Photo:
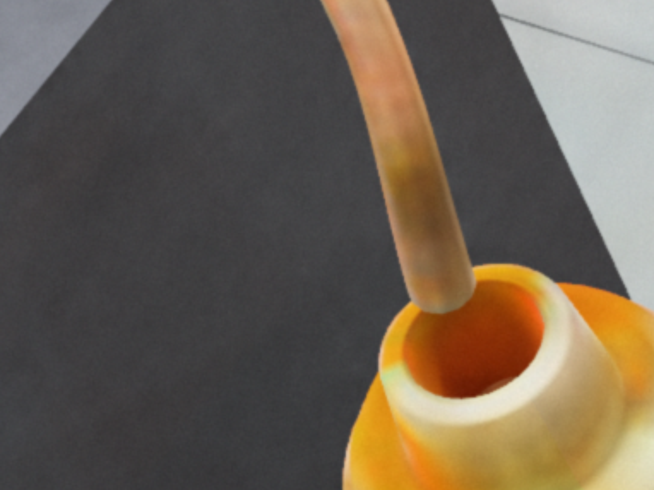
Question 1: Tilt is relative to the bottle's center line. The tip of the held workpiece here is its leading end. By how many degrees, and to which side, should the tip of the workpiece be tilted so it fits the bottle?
2° to the right
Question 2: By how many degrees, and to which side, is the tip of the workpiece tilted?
2° to the left
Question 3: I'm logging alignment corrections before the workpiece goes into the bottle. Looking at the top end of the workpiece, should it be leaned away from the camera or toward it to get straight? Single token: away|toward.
away
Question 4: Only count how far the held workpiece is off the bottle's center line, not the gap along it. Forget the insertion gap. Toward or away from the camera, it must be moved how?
Away from the camera
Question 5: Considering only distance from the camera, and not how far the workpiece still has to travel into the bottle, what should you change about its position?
Move it farther from the camera
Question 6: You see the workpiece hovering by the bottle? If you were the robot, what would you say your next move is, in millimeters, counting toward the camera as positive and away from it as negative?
-3 mm
